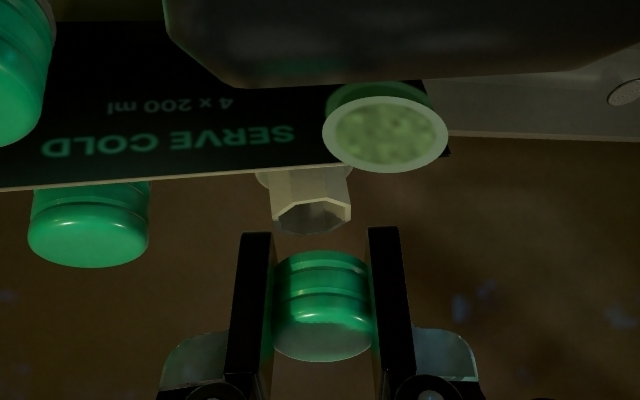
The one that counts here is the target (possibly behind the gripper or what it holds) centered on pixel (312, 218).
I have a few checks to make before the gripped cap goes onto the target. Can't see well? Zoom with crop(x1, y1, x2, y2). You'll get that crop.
crop(210, 160, 450, 400)
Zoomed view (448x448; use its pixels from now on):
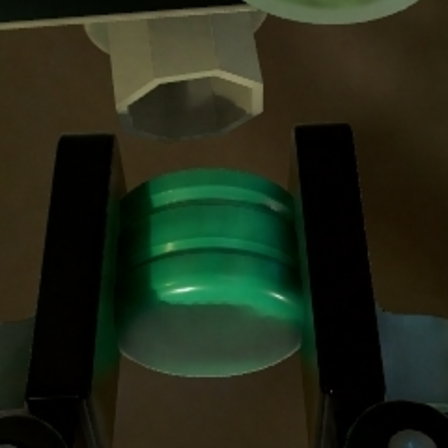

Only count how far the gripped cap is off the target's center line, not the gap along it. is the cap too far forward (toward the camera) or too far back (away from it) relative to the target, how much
too far back, 9.4 mm

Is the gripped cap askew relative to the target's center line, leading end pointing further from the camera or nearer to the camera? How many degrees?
Further, 13°

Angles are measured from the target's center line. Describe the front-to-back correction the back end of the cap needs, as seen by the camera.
Leaning away from the camera

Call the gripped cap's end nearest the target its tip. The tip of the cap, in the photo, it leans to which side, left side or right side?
right

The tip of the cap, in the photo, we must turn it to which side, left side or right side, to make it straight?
left
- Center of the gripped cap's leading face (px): (207, 222)
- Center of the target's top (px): (191, 108)
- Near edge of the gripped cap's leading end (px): (201, 166)
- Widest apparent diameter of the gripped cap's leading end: 191 px
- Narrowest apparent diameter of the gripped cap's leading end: 104 px
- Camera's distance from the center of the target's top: 12.3 cm
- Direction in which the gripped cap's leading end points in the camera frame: [-0.02, -0.75, 0.66]
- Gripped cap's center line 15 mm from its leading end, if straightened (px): (223, 334)
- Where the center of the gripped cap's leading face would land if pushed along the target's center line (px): (194, 139)
